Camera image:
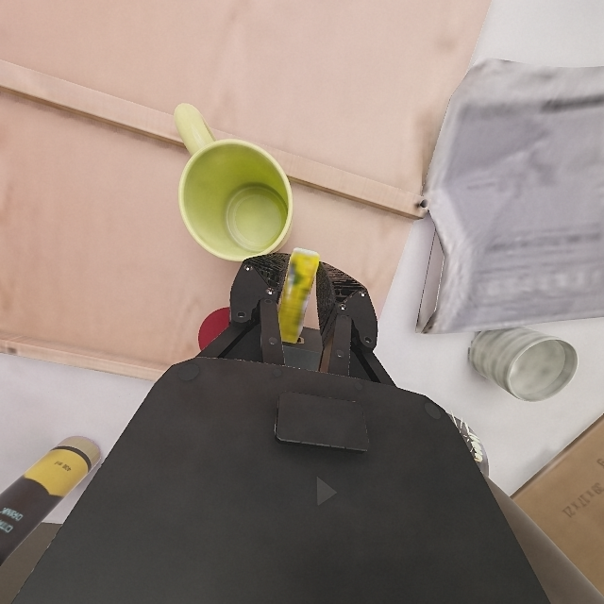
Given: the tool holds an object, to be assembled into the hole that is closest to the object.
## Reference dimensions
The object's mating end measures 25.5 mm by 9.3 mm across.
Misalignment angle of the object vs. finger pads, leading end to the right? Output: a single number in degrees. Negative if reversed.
+1
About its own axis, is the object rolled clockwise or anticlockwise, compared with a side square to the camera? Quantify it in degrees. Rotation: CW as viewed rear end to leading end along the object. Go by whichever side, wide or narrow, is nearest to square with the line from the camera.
4° anticlockwise
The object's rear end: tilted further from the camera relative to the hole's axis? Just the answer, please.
No
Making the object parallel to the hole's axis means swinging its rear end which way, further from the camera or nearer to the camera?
Further
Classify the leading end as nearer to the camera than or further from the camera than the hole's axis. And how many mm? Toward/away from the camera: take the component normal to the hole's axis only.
Unclear from this view: somewhere between 24.0 mm nearer and 12.0 mm nearer. A closer look or another angle would help.
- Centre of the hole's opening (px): (287,337)
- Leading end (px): (285,339)
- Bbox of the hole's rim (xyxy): [273, 332, 301, 342]
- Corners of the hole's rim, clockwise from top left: (274,332), (300,337), (301,342), (273,337)
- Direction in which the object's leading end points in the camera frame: [-0.22, 0.85, 0.47]
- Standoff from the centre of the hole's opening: 3.4 mm
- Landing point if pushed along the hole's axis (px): (284,342)
